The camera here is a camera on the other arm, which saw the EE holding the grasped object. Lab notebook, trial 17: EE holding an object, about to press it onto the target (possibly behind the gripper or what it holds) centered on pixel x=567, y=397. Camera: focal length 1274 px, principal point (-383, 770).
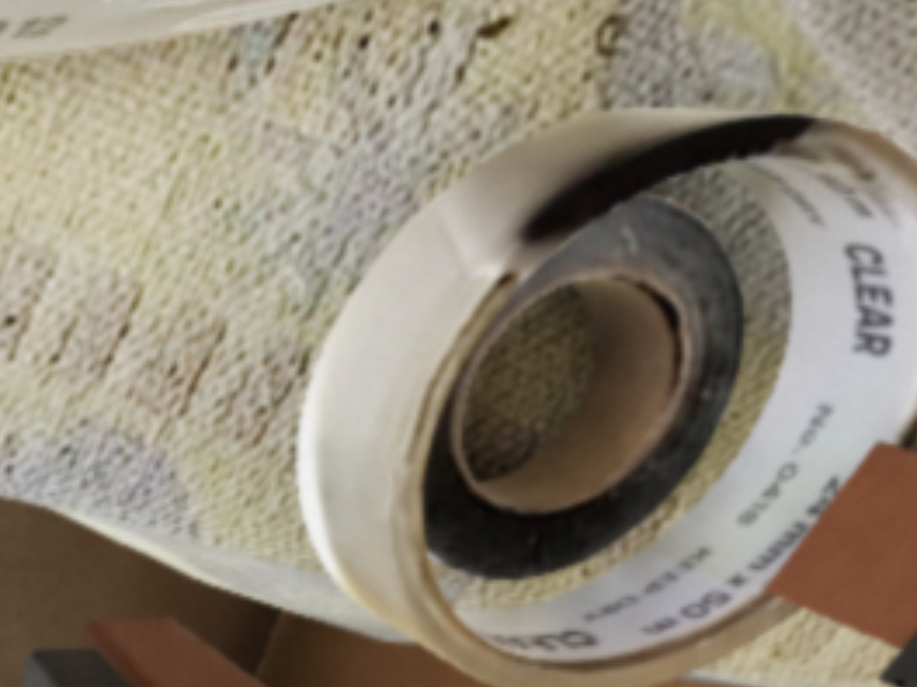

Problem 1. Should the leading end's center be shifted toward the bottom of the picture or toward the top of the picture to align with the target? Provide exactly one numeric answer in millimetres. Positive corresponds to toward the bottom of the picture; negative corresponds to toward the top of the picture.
0

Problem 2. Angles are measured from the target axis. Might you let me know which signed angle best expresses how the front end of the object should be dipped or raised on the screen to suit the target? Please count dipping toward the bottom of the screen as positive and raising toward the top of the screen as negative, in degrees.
+3°

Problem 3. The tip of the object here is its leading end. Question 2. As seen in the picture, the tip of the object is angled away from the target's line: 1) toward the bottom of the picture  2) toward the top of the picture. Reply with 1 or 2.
2

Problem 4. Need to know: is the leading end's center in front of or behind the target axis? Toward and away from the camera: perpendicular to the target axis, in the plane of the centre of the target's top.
In front

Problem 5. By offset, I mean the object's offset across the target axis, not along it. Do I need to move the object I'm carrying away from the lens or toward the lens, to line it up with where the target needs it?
I need to move it away from the lens.
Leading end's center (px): (555, 394)
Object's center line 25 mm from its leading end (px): (668, 426)
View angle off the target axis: 41°
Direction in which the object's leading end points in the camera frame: [-0.08, -0.47, 0.88]

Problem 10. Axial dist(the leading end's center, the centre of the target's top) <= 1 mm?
No
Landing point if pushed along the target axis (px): (508, 385)
